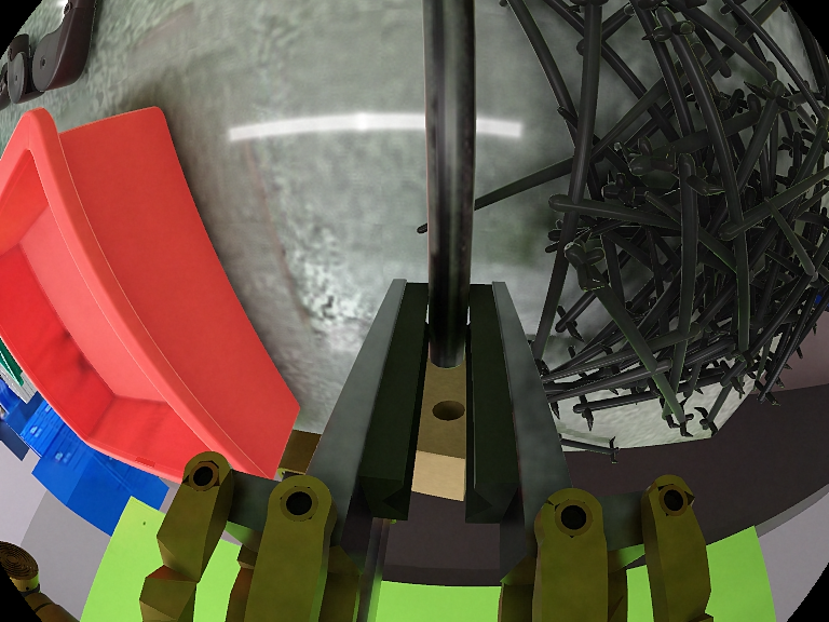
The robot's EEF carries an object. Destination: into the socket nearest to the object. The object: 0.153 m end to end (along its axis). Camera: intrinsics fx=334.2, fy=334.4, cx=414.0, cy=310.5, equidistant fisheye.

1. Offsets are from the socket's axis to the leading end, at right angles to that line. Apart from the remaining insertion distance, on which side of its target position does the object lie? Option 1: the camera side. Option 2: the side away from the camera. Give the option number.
1
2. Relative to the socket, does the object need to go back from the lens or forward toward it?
Back from the lens, 4 mm.
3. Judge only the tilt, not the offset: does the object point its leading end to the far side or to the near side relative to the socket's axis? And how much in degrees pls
0°
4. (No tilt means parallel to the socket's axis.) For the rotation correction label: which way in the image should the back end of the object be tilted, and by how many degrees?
Left, 4°
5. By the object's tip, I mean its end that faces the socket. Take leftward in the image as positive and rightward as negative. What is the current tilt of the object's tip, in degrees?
4°
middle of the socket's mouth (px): (448, 410)
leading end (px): (446, 361)
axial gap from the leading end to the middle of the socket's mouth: 34 mm
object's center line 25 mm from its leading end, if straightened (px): (443, 304)
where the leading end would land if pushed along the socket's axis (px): (449, 417)
